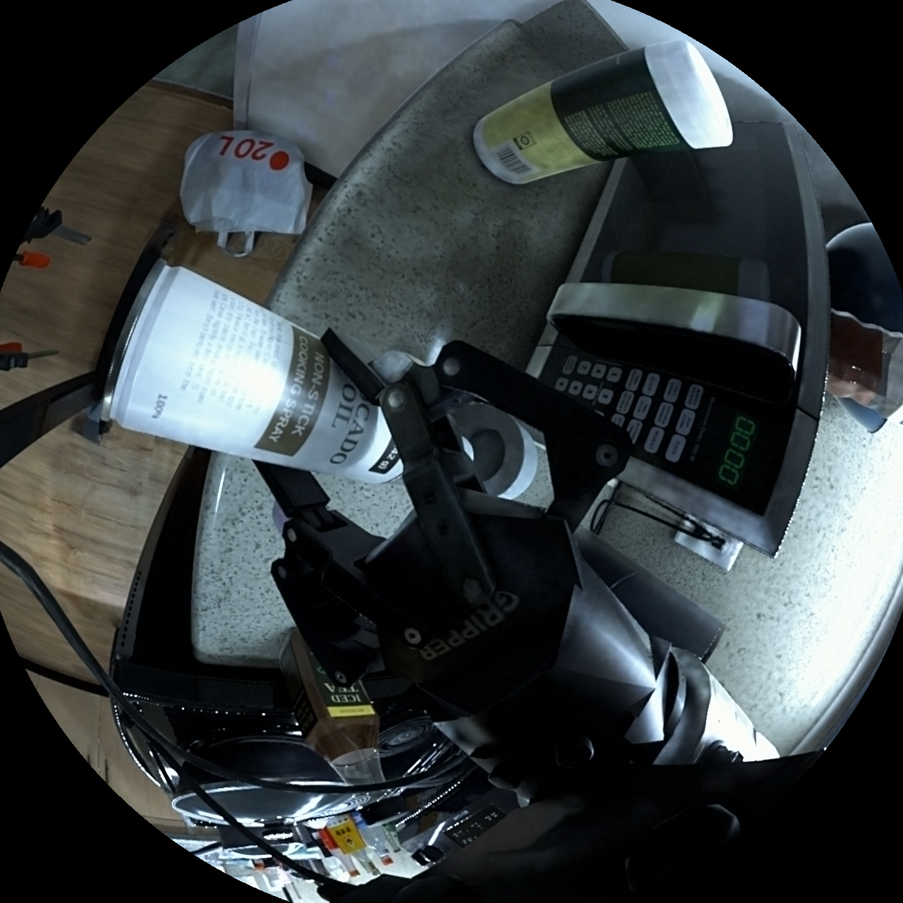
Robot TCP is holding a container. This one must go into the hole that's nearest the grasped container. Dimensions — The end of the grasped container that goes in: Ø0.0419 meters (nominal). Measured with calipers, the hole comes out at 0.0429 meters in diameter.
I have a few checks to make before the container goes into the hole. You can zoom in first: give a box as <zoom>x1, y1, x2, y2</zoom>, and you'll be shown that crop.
<zoom>250, 360, 540, 650</zoom>
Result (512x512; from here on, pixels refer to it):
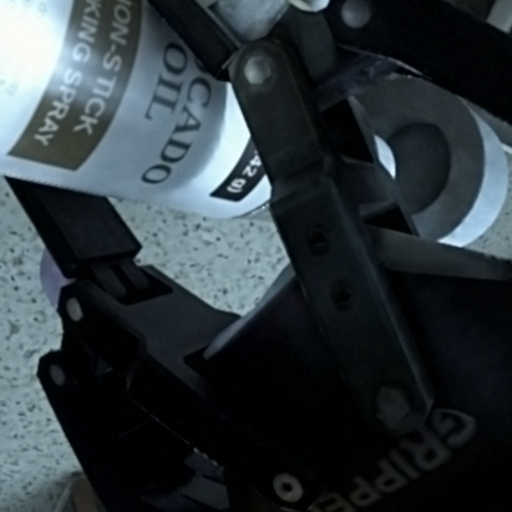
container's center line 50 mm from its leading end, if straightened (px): (293, 153)
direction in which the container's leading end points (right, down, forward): [0.51, 0.20, 0.84]

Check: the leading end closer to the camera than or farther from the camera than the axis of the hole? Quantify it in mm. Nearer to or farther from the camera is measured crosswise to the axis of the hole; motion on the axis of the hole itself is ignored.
farther, 10 mm

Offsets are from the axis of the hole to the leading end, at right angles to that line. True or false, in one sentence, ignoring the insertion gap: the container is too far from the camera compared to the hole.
True, it is too far from the camera.

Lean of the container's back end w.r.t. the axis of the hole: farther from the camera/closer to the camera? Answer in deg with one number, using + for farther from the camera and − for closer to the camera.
6.6

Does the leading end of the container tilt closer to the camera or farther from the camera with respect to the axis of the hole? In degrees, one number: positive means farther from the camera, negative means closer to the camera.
-6.6
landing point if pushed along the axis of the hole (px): (370, 175)
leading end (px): (360, 173)
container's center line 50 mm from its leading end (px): (280, 144)

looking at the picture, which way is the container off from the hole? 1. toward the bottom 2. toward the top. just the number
1

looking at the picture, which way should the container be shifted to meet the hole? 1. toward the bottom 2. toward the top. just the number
2
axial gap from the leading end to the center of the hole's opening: 9 mm
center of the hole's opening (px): (398, 163)
